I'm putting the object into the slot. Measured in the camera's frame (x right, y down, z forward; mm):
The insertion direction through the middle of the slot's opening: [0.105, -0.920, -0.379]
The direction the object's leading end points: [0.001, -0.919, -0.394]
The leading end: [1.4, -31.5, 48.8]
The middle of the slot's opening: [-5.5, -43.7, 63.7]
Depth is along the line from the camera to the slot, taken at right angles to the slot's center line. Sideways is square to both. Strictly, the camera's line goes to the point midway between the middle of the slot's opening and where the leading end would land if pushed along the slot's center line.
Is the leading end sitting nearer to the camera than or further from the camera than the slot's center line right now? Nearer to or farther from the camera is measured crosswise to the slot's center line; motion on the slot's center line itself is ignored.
Nearer

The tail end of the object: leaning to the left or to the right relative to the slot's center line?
Right

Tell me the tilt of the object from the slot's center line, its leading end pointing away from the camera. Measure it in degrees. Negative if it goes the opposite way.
-1

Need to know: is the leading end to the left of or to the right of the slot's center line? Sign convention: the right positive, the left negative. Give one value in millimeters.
6.5
